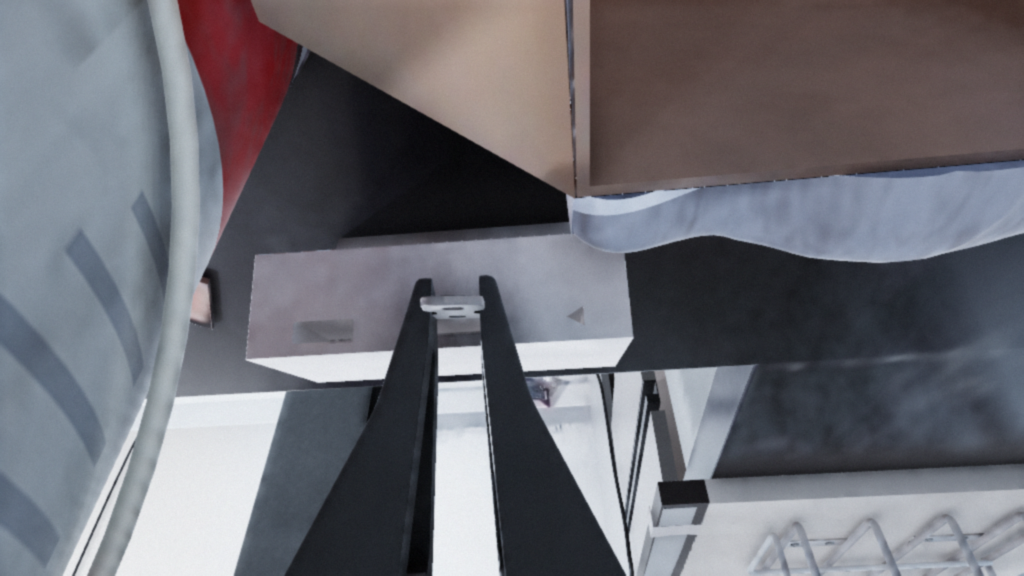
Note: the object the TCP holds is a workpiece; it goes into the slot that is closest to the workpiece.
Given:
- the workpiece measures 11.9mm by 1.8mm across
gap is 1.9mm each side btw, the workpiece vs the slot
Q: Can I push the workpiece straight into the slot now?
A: Not yet. Tilt the workpiece's tail end 8° left and 10° up in the image, pivoting on its leading end. Shift the workpiece 0.0032 m left. Then slide it straight in.
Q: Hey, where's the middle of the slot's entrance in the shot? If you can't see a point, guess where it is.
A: (448, 323)
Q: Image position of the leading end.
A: (458, 315)
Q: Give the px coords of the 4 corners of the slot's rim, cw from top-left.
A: (417, 314), (479, 310), (480, 332), (417, 336)
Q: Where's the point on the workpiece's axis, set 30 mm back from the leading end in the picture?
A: (453, 304)
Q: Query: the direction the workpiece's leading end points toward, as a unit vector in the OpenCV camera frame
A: [-0.06, 0.11, 0.99]
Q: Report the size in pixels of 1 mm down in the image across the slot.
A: 3.9
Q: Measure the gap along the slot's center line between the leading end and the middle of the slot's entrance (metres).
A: 0.0047 m
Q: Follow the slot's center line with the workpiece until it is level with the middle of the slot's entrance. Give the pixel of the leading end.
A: (461, 319)
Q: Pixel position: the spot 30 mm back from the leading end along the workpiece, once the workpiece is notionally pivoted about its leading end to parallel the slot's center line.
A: (432, 278)
